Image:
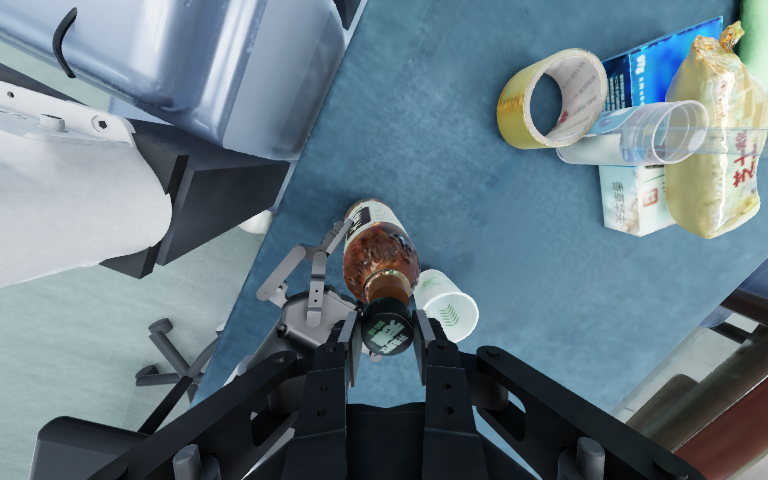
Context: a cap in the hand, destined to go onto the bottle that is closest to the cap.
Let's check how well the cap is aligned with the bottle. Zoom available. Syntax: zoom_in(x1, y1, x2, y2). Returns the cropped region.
zoom_in(310, 280, 420, 390)
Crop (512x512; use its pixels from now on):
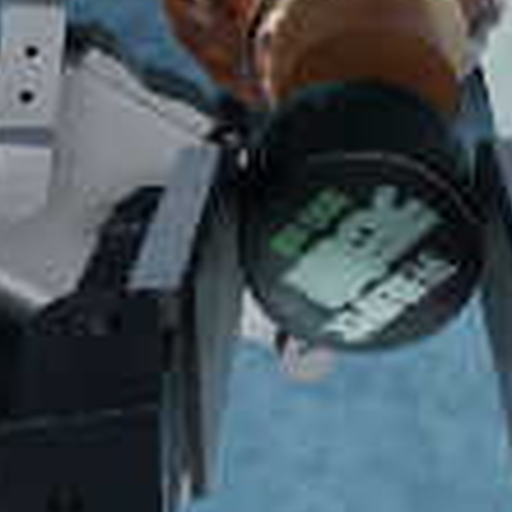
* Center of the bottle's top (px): (369, 109)
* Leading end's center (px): (358, 179)
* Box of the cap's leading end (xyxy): [243, 77, 472, 275]
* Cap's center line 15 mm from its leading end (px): (358, 251)
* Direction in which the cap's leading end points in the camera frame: [0.01, -0.29, 0.96]
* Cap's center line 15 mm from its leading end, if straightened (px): (369, 254)
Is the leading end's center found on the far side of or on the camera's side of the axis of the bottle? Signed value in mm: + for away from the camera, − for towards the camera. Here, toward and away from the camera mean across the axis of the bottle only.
+8
